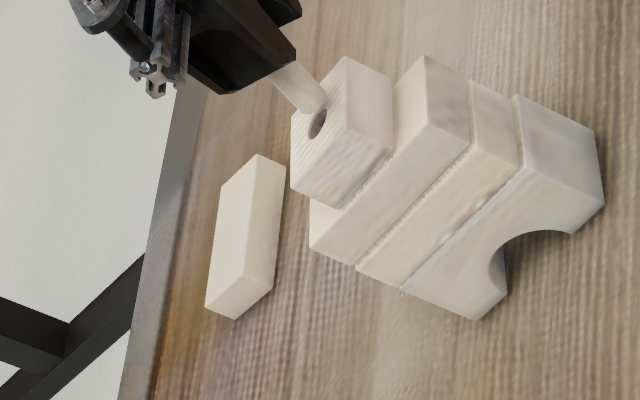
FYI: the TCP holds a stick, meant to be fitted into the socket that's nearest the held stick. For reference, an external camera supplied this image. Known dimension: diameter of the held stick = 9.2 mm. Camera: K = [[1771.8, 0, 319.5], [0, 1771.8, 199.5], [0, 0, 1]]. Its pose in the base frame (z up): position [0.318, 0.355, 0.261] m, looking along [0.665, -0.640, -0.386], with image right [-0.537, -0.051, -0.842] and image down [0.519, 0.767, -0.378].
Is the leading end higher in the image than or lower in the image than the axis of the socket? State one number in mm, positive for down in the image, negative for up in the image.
-5.1

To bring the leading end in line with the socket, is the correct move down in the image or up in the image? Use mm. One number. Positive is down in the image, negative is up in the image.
5.1

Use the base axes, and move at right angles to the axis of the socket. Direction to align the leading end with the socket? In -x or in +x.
+x

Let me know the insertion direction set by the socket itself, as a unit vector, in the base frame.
[0.00, 0.00, -1.00]

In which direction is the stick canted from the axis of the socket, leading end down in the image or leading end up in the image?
Down

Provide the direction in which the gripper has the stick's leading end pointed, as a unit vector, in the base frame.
[0.37, 0.02, -0.93]

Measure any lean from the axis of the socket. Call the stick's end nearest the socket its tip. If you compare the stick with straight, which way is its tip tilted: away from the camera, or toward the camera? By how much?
Away from the camera, 15 degrees

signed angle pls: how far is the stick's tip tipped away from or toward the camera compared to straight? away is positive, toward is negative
+15°

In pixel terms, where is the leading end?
(313,101)

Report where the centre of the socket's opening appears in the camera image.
(316,123)

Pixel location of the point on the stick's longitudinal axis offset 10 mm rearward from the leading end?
(292,80)

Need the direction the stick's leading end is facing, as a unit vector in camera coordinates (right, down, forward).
[0.58, 0.56, 0.59]

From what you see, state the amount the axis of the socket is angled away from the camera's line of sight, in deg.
68

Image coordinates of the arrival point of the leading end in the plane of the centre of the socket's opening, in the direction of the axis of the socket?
(324,106)

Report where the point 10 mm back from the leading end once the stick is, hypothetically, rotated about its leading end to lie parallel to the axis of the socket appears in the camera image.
(283,87)

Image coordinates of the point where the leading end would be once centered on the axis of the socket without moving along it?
(306,118)

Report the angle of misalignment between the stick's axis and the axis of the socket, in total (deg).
22
